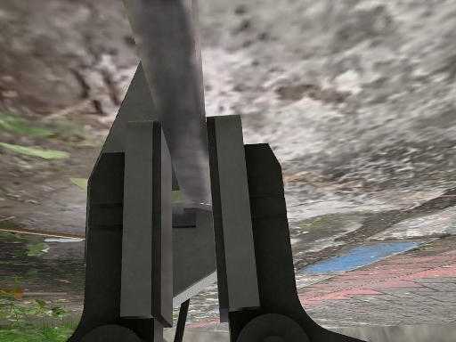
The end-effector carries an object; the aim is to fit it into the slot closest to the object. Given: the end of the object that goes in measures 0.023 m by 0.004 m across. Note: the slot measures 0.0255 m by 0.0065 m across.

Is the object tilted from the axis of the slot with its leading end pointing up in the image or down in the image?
up
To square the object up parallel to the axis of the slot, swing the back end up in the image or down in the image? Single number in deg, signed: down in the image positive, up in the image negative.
-2
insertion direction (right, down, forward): [-0.03, 0.30, 0.95]
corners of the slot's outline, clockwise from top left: [122, 211], [195, 209], [196, 227], [122, 230]
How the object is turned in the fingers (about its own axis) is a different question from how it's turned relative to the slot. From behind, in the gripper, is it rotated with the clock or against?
with
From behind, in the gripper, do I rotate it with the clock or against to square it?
against
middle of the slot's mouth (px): [159, 219]
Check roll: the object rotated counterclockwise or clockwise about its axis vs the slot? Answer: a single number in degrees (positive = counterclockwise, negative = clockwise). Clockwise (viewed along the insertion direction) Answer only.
-8
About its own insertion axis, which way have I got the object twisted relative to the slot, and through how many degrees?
Clockwise, through 8 degrees.
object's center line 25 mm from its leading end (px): [196, 194]
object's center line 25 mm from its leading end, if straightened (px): [197, 192]
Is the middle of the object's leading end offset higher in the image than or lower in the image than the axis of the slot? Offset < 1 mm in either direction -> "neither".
higher
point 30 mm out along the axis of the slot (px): [149, 198]
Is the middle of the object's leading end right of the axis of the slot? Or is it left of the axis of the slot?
right
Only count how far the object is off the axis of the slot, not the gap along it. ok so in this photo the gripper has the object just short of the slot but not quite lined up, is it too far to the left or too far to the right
too far to the right
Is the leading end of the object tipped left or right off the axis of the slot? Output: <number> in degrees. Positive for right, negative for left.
1
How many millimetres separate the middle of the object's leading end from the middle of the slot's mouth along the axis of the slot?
Can't tell exactly when looking along the axis: roughly 0 to 14 mm. A look from the side would settle it.
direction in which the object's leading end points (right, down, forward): [-0.02, 0.27, 0.96]
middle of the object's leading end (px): [199, 210]
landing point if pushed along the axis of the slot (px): [199, 212]
